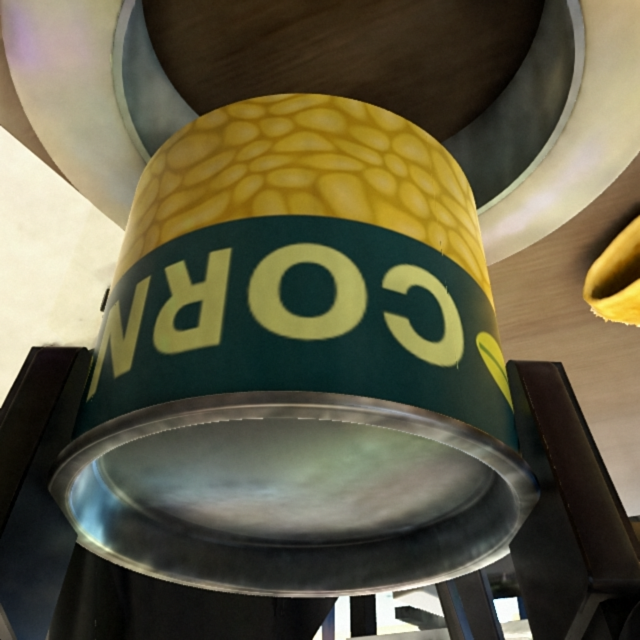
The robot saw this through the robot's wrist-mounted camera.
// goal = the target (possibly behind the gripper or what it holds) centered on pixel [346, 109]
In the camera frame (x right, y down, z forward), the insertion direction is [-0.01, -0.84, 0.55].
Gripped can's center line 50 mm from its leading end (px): [296, 487]
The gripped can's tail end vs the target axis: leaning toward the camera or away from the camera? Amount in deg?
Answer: Toward, 5 degrees
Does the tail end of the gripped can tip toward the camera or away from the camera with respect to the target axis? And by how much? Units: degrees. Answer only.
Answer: Toward, 5 degrees
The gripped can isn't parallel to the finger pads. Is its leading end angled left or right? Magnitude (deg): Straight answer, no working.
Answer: 0 degrees
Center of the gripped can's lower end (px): [305, 238]
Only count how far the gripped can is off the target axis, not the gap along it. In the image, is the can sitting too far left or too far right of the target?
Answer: Left
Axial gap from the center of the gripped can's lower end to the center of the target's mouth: 12.7 mm
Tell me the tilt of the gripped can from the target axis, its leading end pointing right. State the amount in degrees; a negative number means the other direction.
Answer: 1
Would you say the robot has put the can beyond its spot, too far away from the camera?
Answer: Yes
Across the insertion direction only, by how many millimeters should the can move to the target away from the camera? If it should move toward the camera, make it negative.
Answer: -19.4 mm
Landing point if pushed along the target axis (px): [305, 189]
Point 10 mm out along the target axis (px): [348, 149]
